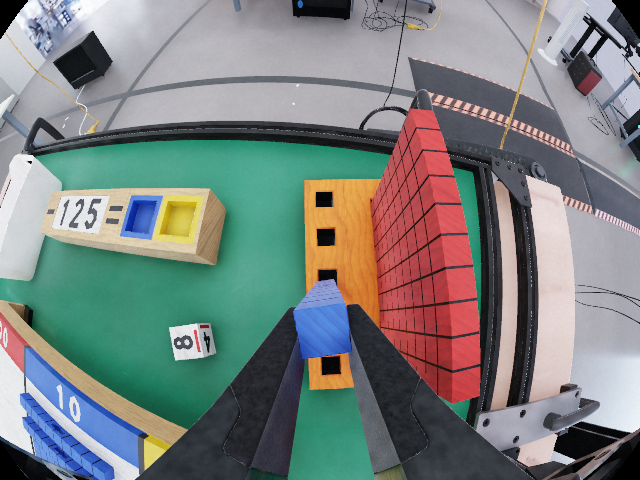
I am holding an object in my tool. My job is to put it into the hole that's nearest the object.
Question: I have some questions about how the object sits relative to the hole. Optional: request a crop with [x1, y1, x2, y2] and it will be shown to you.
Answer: [280, 230, 380, 330]
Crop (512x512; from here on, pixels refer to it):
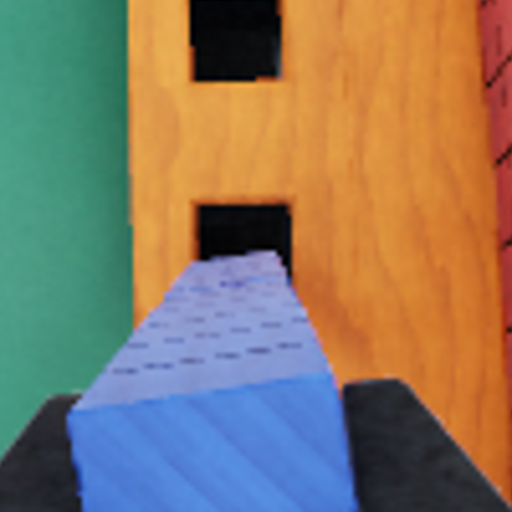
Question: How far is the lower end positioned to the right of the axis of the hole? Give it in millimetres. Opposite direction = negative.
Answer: -1
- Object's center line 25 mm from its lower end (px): [237, 316]
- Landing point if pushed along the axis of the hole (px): [238, 304]
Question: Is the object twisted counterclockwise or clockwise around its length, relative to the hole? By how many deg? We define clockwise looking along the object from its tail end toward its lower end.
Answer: Counterclockwise, 7 degrees
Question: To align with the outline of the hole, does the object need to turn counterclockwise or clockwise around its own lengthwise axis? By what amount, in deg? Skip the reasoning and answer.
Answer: Clockwise, 7 degrees
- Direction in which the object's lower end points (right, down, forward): [0.03, 0.10, 0.99]
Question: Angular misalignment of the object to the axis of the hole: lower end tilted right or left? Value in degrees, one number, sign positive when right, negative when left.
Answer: 2
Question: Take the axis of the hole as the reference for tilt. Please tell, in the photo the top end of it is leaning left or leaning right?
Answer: left
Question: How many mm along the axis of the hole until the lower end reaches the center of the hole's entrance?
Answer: Hard to tell from nearly end-on: probably 0 to 9 mm. A look from the side would settle it.
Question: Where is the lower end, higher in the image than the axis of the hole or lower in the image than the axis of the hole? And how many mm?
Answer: Lower, 9 mm
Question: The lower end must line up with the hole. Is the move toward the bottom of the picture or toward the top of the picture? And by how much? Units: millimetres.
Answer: Up, 9 mm
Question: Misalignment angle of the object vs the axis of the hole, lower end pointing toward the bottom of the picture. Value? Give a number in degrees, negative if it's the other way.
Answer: -11
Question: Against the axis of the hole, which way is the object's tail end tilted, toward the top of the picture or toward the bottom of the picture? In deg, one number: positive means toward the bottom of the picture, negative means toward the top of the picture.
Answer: 11
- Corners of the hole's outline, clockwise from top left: [192, 201], [293, 197], [298, 298], [195, 302]
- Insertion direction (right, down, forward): [0.00, 0.28, 0.96]
